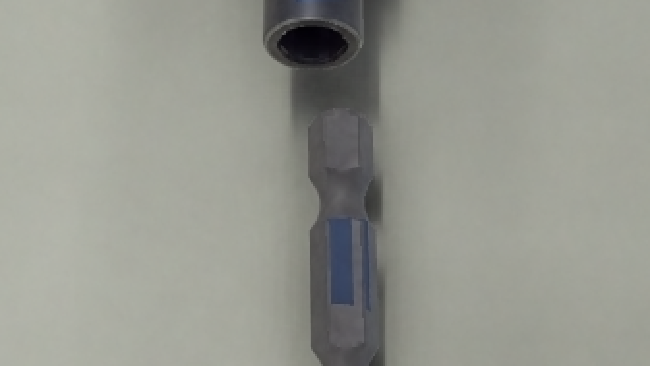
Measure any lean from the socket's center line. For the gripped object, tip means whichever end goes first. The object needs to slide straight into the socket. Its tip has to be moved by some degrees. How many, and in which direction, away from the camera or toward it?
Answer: 4 degrees, away from the camera.
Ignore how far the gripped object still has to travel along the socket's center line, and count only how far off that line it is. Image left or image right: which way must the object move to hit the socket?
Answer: Image left
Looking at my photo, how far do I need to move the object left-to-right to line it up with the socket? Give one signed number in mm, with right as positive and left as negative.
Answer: -2.8 mm
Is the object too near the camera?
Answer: No
